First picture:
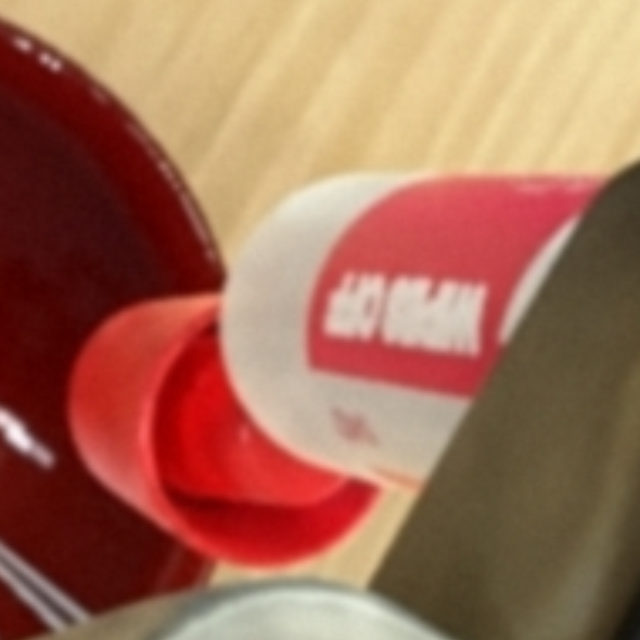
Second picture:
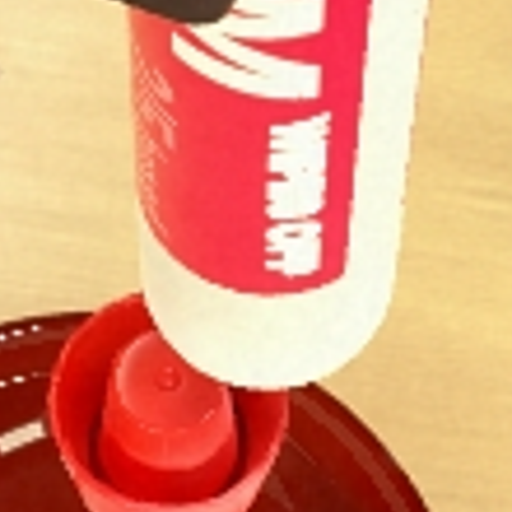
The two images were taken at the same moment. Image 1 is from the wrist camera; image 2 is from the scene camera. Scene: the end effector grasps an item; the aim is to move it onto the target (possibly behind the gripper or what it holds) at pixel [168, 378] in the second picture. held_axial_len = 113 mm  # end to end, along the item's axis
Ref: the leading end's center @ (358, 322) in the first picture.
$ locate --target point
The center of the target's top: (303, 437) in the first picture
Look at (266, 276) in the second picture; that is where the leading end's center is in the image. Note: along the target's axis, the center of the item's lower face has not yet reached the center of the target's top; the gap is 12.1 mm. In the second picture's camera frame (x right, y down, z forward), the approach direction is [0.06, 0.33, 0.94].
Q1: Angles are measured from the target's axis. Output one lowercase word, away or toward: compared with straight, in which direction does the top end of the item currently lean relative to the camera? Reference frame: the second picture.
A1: away
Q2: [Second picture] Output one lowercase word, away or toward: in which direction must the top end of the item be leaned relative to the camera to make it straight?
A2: toward
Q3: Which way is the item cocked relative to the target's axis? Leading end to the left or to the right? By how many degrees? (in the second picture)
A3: Right, 2°
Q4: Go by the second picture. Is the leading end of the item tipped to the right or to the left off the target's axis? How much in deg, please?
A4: Right, 2°
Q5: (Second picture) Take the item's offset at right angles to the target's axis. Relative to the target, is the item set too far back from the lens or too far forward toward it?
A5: Too far back from the lens, 4.7 mm.
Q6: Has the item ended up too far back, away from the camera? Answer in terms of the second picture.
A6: Yes
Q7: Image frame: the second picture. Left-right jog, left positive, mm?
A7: 6.6 mm
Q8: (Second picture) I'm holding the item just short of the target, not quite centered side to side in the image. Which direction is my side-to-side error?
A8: Rightward.
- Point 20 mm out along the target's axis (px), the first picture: (430, 463)
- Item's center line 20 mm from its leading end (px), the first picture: (477, 338)
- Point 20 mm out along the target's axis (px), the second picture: (171, 293)
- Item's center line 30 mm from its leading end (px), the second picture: (273, 85)
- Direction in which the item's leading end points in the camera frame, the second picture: [0.09, 0.39, 0.92]
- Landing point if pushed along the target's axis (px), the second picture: (259, 329)
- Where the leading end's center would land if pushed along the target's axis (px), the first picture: (285, 315)
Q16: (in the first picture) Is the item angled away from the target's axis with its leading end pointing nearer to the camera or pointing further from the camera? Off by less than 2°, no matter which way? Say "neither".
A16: Further
